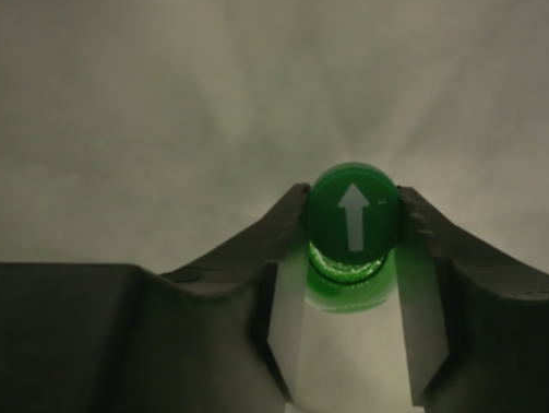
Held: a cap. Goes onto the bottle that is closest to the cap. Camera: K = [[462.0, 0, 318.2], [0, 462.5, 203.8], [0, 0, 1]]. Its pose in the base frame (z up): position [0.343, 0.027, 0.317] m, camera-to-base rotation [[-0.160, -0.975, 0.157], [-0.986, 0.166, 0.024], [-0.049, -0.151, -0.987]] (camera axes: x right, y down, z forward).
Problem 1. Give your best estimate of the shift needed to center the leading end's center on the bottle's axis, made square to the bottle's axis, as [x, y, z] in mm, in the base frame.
[-8.2, 3.3, 0.0]
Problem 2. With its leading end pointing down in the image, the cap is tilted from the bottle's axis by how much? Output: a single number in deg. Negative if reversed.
-20.2
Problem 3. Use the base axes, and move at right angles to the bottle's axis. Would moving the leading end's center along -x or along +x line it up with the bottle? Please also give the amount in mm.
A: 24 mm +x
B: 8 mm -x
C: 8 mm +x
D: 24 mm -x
B
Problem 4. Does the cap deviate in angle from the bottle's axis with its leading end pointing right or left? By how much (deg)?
Right, 0.3 deg
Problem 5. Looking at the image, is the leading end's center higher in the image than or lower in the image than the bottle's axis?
Higher
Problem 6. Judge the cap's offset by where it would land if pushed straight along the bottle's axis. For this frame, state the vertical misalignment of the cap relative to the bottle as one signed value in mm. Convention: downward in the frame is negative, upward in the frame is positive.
+9 mm
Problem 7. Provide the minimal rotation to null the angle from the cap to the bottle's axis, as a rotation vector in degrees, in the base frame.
[4, 20, 0]
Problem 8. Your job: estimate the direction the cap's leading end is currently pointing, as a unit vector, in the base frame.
[0.34, -0.06, -0.94]
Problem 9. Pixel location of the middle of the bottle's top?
[347, 239]
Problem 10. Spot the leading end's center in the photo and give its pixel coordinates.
[353, 209]
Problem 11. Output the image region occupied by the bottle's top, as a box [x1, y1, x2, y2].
[309, 202, 384, 276]
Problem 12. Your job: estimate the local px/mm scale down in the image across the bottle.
3.0
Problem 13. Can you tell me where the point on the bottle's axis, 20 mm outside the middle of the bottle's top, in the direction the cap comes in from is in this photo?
[348, 233]
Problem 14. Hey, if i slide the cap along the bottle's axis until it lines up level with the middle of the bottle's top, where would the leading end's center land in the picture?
[352, 212]
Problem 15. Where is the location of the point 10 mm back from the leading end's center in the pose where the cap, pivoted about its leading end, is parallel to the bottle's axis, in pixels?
[354, 204]
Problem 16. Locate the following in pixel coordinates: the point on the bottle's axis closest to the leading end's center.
[347, 236]
